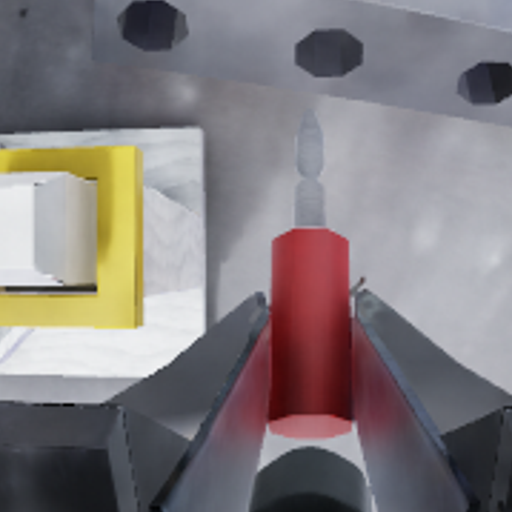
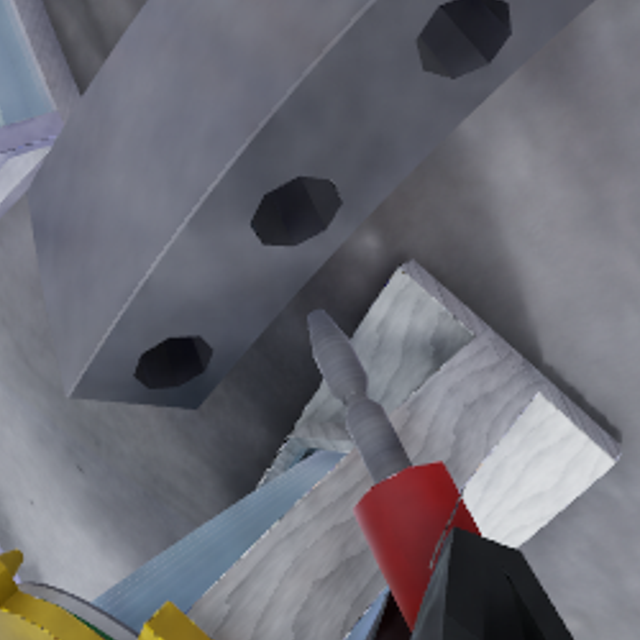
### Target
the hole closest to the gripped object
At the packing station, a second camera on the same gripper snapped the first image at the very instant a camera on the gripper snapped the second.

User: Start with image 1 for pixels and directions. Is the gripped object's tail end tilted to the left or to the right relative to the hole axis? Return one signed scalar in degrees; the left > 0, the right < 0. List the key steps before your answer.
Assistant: Leading end at [309, 112]
50 mm back along its center line: [310, 334]
If it were straight, that would be at [314, 333]
The difference has a component of 4.6 px to the left
At about 5.76 px/mm, that's 4.6 / 5.76 = 0.8 mm
Its tail end leans asin(0.8 / 50) = 1° that way, so its leading end points to the right
Final answer: 1

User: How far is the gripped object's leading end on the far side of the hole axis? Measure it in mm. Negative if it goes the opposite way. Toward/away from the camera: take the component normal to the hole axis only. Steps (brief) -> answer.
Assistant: Image 1: leading end at [309, 112], hole at [329, 54]
Image 2: leading end at [315, 313], hole at [296, 212]
Let g be the gap along the axis, d the offset away from image 1's camera, and s the offset to the right in image 1
s ≈ -4.7 mm
In image 1 it looks 11.9 mm out along the axis: 0.71 g + 0.7 d + 0.01 s = 11.9
In image 2 it looks -4.4 mm across the axis (right is positive): 0.75 d + 0.66 s = -4.4
Solving: g = 18.5 mm, d = -1.7 mm
Final answer: -1.7

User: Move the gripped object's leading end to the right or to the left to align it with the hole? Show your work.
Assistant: Leading end at [309, 112], hole at [329, 54]
Gap along the axis ≈ 18.4 mm
Pushed straight in, it lands at [307, 49]
Its miss has a component of 21.2 px to the left
Scale that way ≈ 4.47 px/mm
Offset = 21.2 / 4.47 = 4.7 mm
Final answer: right
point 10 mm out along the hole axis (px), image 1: [330, 86]
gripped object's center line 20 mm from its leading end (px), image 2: [365, 418]
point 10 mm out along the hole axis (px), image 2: [317, 254]
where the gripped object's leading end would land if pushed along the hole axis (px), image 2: [277, 233]
